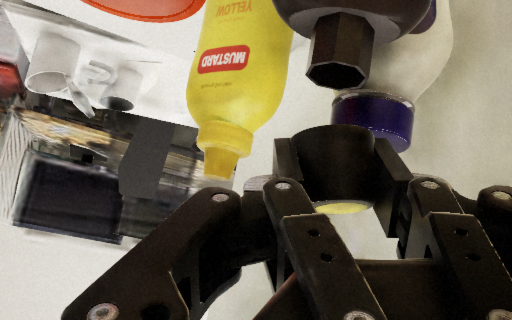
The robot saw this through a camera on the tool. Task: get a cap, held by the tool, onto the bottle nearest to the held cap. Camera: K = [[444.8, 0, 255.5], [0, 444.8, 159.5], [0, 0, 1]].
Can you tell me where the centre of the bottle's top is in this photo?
(336, 76)
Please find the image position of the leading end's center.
(330, 140)
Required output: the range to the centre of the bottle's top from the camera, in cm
19.2 cm
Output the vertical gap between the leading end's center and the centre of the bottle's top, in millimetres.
30.9
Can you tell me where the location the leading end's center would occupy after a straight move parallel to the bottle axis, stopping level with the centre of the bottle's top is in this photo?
(341, 67)
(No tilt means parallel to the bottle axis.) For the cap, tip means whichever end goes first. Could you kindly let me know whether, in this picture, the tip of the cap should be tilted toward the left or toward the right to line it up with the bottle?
The tip should be tilted toward the right.
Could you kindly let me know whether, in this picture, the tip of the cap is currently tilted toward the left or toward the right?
The tip is tilted toward the left.
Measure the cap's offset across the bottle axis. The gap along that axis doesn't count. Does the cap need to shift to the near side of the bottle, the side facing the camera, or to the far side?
far
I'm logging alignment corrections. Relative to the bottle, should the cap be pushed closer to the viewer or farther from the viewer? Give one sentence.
It should be pushed farther from the viewer.
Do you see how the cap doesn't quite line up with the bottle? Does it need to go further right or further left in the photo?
It needs to go further left.
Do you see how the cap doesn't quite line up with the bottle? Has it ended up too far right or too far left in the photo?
It's ended up too far right.
